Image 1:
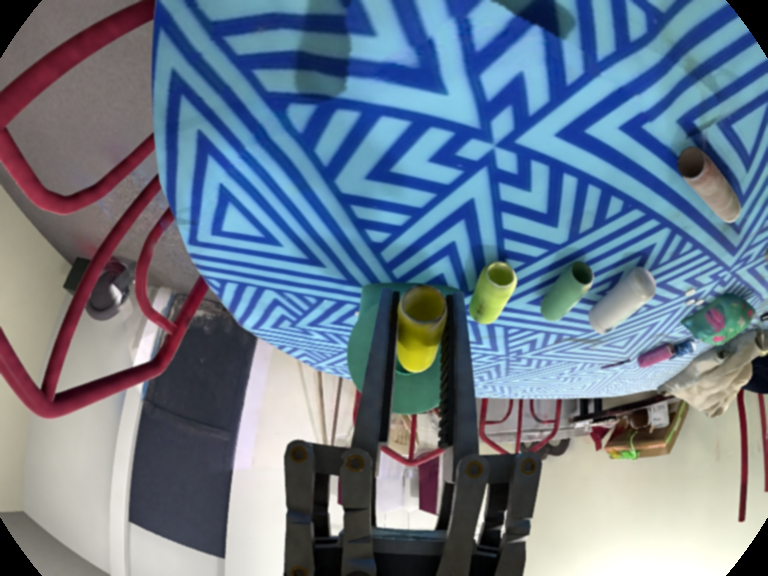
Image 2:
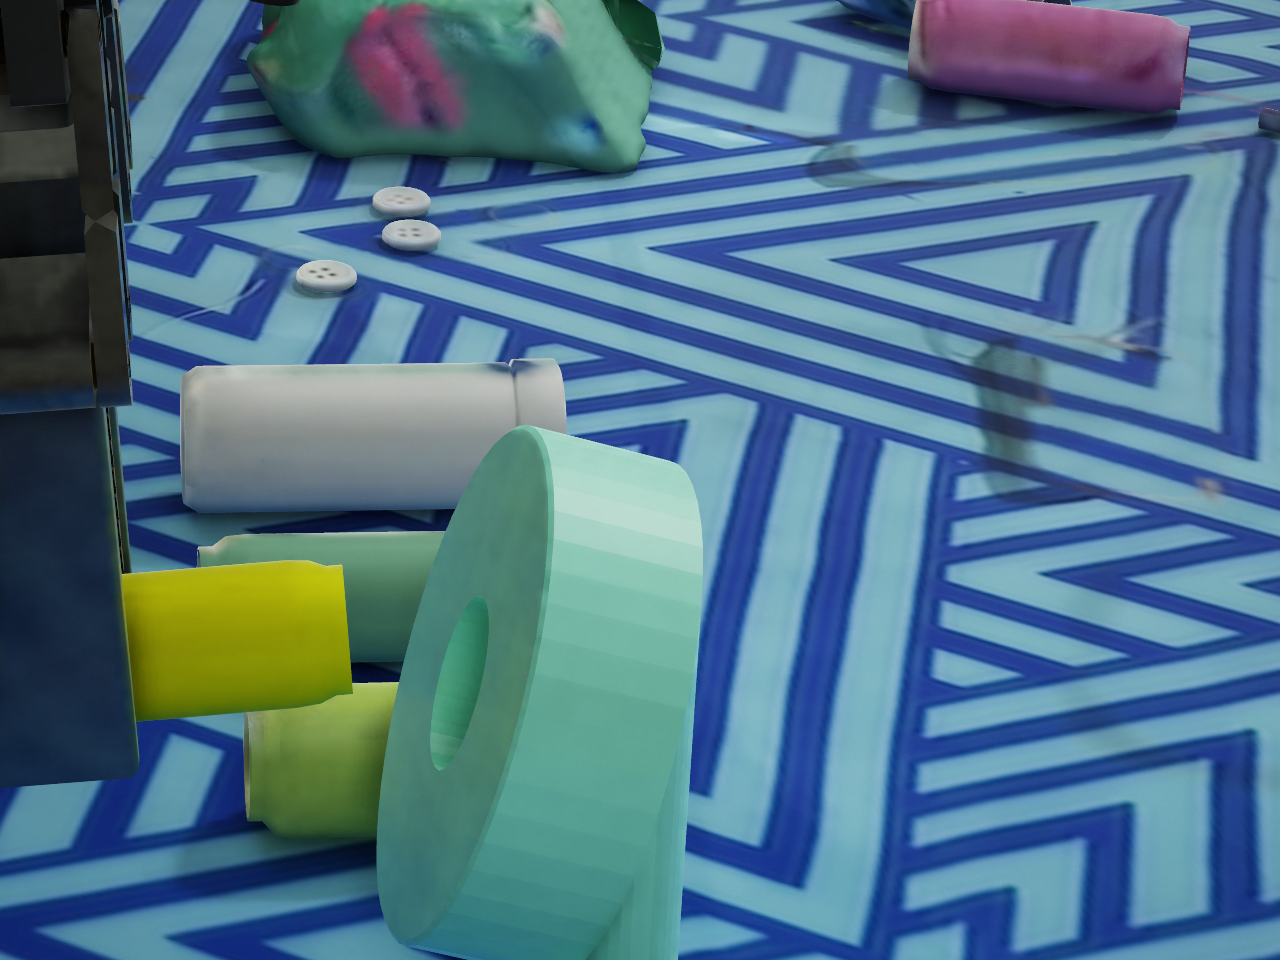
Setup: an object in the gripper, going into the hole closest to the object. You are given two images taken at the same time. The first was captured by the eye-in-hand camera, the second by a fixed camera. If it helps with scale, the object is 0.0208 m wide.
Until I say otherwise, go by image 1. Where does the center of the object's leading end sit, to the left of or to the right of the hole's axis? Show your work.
Leading end at [415, 356], hole at [406, 354]
Gap along the axis ≈ 16.4 mm
Pushed straight in, it lands at [415, 356]
Its miss has a component of 9.2 px right
Scale that way ≈ 1.64 px/mm
Offset = 9.2 / 1.64 = 5.6 mm
=> Right

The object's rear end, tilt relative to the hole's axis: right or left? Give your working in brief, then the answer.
Leading end at [415, 356]
50 mm back along its center line: [422, 312]
If it were straight, that would be at [415, 357]
The difference has a component of 7.5 px right
At about 2.47 px/mm, that's 7.5 / 2.47 = 3.0 mm
Its rear end leans asin(3.0 / 50) = 3° that way, so its leading end points left
=> Right

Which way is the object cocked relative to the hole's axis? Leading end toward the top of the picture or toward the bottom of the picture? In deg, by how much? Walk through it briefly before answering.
Leading end at [415, 356]
50 mm back along its center line: [422, 312]
If it were straight, that would be at [415, 357]
The difference has a component of 45.0 px toward the top of the picture
At about 2.46 px/mm, that's 45.0 / 2.46 = 18.3 mm
Its rear end leans asin(18.3 / 50) = 21° that way, so its leading end points toward the bottom of the picture
=> Down, 21°

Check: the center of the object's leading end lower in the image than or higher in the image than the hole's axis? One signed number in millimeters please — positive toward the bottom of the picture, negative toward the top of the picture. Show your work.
Leading end at [415, 356], hole at [406, 354]
Gap along the axis ≈ 16.4 mm
Pushed straight in, it lands at [415, 356]
Its miss has a component of 2.7 px toward the bottom of the picture
Scale that way ≈ 1.63 px/mm
Offset = 2.7 / 1.63 = 1.7 mm
=> +1.7
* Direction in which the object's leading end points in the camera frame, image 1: [0.04, 0.56, 0.82]
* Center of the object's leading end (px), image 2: [347, 629]
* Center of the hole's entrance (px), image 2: [459, 682]
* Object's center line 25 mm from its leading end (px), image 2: [169, 644]
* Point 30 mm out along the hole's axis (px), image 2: [254, 634]
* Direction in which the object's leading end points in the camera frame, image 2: [0.99, -0.08, 0.07]
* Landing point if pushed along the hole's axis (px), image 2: [457, 655]
